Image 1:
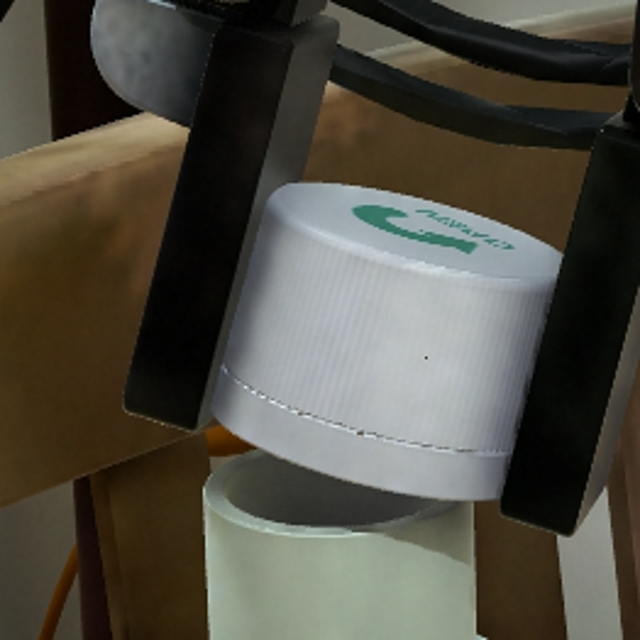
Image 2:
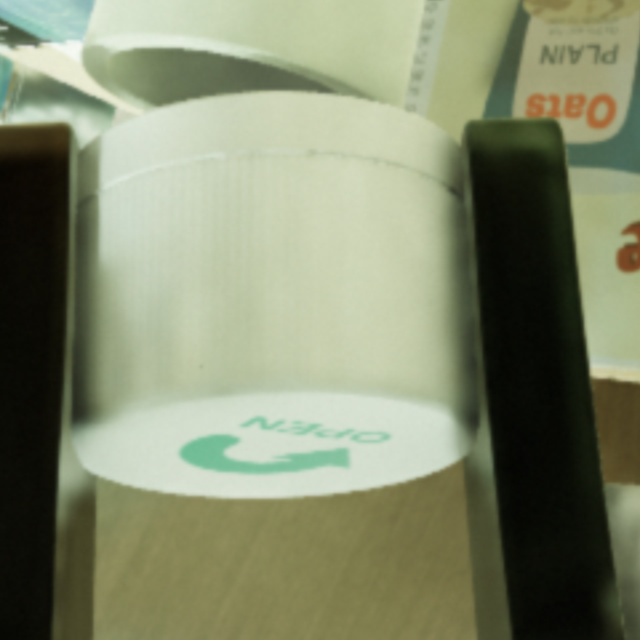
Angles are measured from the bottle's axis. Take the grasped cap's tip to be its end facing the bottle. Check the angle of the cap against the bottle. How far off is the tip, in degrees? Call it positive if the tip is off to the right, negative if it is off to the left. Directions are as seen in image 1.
-16°

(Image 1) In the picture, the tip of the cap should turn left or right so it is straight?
right

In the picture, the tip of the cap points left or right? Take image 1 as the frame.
left

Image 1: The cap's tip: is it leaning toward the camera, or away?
toward

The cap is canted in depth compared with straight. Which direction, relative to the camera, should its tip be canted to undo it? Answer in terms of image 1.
Away from the camera

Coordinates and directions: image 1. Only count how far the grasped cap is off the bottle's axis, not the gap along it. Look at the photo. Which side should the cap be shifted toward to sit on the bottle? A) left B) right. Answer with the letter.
A

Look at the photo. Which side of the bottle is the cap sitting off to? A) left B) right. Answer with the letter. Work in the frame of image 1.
B

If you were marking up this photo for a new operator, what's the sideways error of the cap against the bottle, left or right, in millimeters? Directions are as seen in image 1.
Right, 2.9 mm

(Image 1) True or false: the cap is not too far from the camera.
True

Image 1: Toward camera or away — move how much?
3.0 mm away from the camera.

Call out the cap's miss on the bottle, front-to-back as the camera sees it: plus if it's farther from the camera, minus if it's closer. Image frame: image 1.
-3.0 mm
